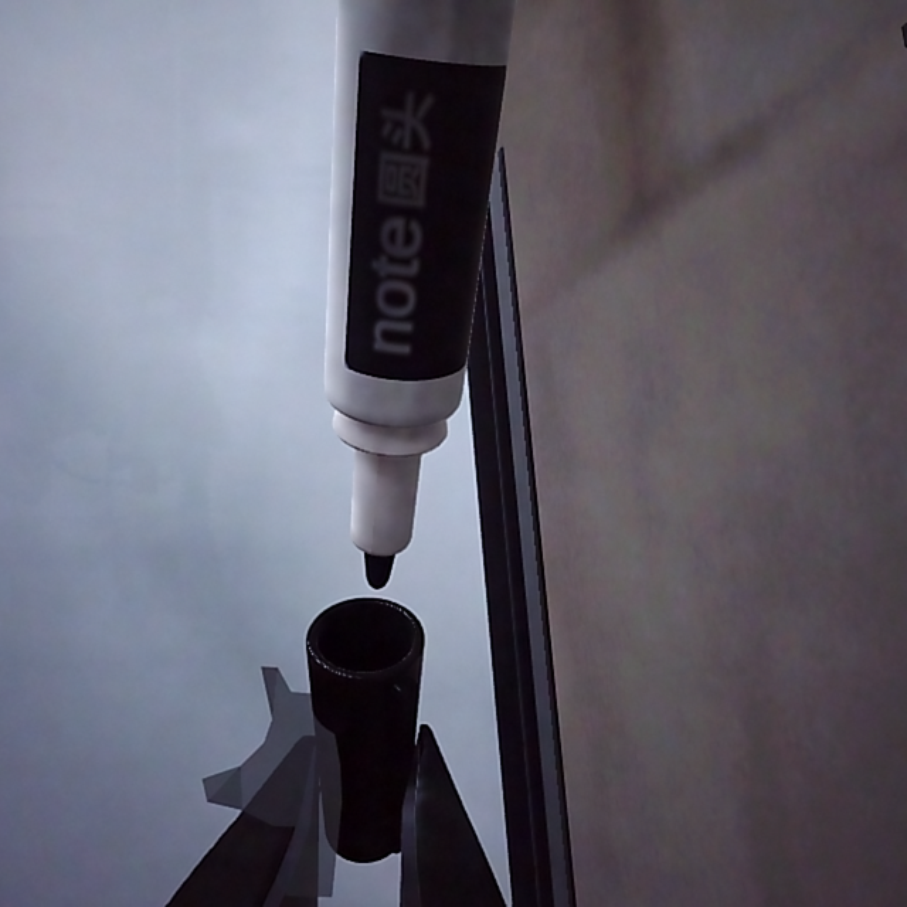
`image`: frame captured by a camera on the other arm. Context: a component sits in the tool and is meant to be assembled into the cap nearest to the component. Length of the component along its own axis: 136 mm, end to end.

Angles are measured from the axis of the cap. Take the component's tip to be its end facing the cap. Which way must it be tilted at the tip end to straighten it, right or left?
right
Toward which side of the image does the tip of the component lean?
Left
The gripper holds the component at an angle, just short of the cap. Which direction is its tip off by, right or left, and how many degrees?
Left, 3 degrees
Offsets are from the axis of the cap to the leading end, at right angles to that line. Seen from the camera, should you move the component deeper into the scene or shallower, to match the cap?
Shallower
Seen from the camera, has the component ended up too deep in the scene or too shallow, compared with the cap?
Too deep
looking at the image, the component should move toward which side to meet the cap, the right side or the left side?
the left side
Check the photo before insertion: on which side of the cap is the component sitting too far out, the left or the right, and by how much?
The right, 1 mm
